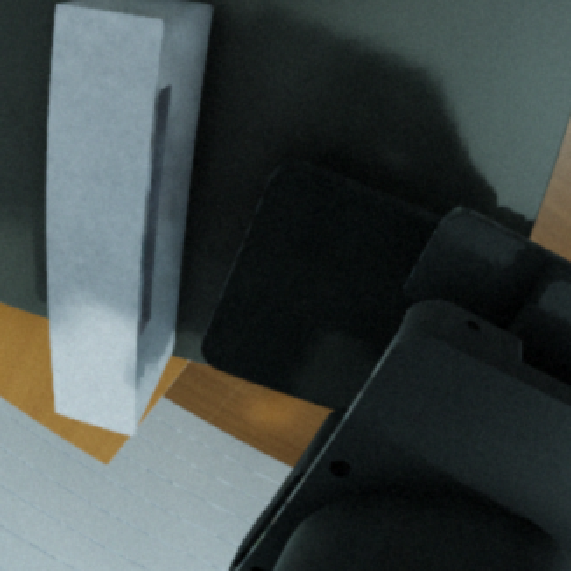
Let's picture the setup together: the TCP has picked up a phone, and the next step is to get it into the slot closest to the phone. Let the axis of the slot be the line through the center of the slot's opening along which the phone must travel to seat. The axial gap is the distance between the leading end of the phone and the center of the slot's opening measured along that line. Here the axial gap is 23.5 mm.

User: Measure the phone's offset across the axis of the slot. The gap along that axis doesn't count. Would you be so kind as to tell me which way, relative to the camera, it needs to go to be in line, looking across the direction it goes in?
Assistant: Toward the camera

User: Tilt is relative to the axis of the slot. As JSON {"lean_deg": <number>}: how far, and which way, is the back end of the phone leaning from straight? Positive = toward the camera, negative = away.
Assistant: {"lean_deg": -8}

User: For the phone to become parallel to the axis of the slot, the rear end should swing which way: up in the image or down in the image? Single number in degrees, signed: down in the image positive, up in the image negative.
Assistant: -9

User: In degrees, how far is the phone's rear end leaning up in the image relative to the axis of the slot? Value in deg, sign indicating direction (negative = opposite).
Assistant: -9

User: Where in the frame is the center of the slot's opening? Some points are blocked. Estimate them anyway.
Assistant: (152, 219)

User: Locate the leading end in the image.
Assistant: (233, 264)

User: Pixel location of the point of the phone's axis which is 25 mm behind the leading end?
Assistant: (310, 294)

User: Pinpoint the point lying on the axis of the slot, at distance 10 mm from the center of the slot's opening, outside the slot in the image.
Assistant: (186, 227)

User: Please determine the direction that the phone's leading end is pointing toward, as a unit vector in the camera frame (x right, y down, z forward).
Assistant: [-0.92, -0.38, -0.07]

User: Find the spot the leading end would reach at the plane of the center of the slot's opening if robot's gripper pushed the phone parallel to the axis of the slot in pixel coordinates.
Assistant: (158, 247)
